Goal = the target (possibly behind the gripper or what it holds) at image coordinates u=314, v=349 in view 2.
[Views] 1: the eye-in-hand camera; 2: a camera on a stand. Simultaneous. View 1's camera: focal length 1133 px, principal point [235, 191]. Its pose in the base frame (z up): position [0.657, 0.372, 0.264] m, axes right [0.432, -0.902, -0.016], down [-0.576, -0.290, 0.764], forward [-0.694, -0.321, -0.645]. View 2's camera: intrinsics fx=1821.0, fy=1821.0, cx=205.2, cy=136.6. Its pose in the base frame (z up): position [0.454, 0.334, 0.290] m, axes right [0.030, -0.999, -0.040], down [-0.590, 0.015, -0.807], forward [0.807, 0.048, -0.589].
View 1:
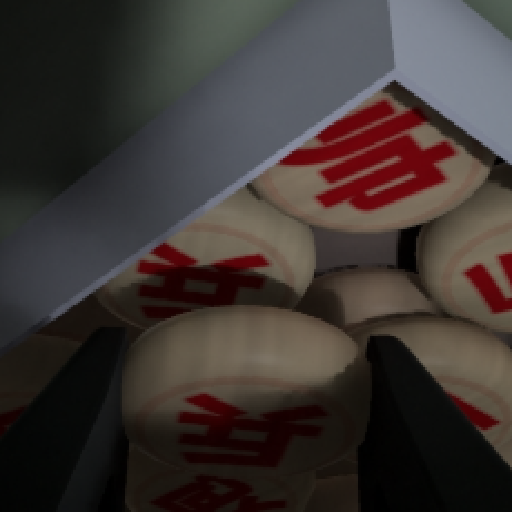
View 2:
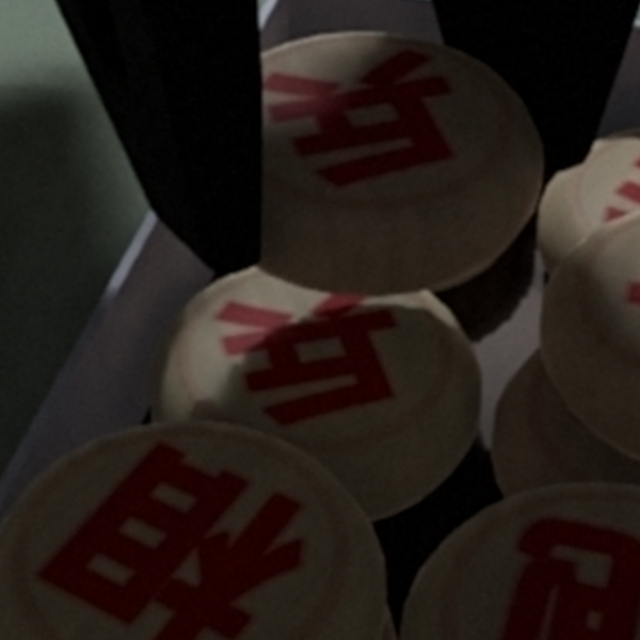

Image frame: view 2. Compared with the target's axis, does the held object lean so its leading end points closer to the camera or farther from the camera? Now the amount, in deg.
1 degree farther

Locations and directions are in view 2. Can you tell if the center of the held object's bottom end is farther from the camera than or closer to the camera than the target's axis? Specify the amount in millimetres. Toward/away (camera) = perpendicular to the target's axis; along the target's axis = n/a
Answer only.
5 mm farther

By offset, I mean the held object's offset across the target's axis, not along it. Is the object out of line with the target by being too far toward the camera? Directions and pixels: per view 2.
No
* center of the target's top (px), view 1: [196, 285]
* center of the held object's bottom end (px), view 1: [246, 362]
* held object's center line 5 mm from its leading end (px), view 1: [245, 406]
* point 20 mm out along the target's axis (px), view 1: [188, 448]
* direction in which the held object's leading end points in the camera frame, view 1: [0.02, -0.78, 0.63]
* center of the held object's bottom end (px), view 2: [364, 198]
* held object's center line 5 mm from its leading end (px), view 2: [365, 147]
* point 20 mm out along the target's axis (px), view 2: [312, 147]
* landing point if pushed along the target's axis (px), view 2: [362, 309]
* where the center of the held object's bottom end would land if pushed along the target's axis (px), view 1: [247, 273]

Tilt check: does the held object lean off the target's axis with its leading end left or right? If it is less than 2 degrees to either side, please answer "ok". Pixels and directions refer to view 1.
ok
